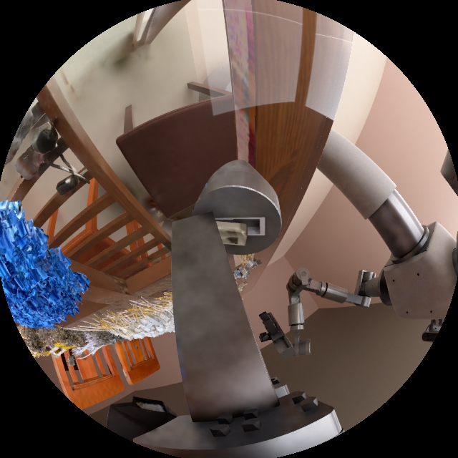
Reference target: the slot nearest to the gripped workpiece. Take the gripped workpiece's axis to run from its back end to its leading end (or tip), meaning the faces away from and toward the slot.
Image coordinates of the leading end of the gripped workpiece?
(223, 228)

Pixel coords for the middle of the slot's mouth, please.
(235, 227)

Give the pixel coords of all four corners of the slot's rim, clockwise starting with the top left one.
(210, 219), (259, 218), (260, 234), (214, 234)

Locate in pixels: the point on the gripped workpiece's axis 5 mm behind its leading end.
(222, 234)

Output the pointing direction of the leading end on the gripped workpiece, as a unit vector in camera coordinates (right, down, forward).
[0.07, -0.69, 0.72]

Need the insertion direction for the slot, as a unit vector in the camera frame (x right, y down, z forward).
[0.15, -0.68, 0.72]

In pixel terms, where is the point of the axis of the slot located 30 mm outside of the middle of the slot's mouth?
(228, 269)

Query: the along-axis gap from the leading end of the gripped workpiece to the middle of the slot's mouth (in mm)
1.4

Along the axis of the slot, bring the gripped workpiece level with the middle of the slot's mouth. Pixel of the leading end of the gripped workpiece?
(223, 227)

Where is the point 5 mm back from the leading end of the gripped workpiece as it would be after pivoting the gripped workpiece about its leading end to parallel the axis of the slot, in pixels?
(221, 234)

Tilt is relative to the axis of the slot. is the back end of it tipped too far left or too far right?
right

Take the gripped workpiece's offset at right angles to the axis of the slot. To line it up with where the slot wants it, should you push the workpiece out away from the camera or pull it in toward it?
Pull in

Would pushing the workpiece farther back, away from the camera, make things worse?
Yes

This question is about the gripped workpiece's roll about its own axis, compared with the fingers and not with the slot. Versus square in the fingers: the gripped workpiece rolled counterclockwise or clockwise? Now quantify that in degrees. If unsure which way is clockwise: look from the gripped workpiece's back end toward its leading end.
10° clockwise

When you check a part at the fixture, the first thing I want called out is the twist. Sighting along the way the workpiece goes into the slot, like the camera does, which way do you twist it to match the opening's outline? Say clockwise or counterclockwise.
counterclockwise

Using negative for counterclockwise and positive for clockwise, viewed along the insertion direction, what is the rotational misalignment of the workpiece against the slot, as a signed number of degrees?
+11°

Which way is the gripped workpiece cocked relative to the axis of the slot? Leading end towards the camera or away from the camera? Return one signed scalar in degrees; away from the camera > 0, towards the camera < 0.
0
